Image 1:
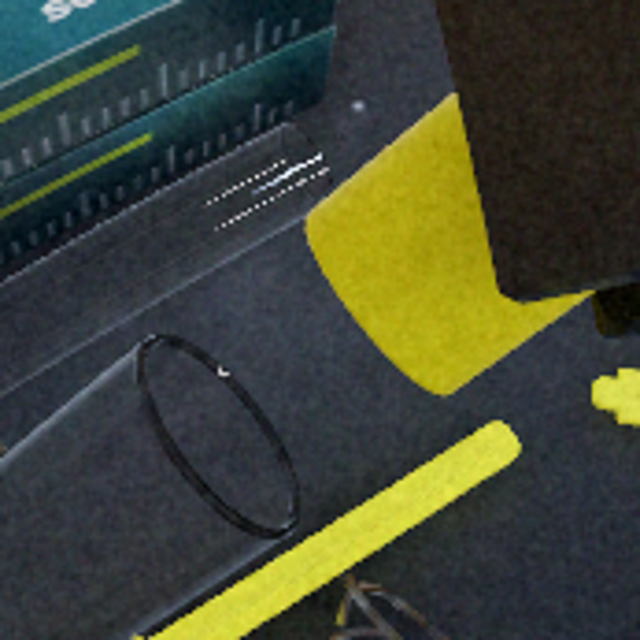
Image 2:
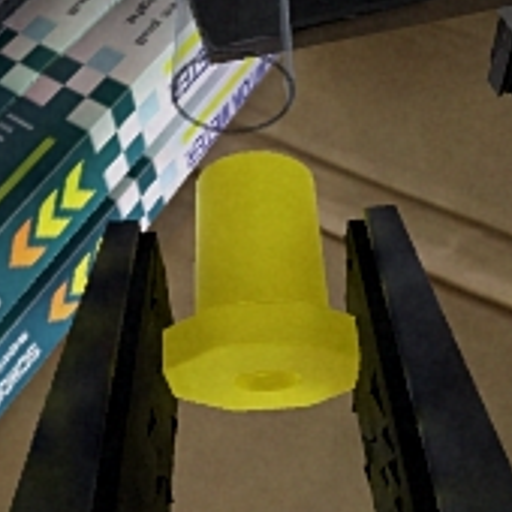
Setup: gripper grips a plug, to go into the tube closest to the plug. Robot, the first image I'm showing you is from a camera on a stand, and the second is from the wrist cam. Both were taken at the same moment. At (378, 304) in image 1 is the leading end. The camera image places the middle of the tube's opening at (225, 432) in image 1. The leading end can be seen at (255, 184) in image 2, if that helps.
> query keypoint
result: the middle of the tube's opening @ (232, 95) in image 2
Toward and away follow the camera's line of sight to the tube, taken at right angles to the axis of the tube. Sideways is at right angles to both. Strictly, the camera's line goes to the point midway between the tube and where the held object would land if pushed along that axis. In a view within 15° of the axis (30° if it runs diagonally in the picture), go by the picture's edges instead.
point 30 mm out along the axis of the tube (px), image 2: (235, 271)
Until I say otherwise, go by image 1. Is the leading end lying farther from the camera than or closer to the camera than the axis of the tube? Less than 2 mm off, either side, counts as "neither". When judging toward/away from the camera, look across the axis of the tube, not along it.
closer
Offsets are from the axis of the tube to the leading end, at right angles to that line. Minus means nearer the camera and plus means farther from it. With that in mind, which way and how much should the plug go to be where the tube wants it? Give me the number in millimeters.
+2.8 mm
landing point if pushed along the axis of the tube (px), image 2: (252, 95)
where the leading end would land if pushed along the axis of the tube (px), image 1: (206, 431)
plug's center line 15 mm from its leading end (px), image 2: (260, 281)
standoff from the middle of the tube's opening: 16.4 mm
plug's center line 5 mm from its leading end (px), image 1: (433, 262)
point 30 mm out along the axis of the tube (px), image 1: (544, 200)
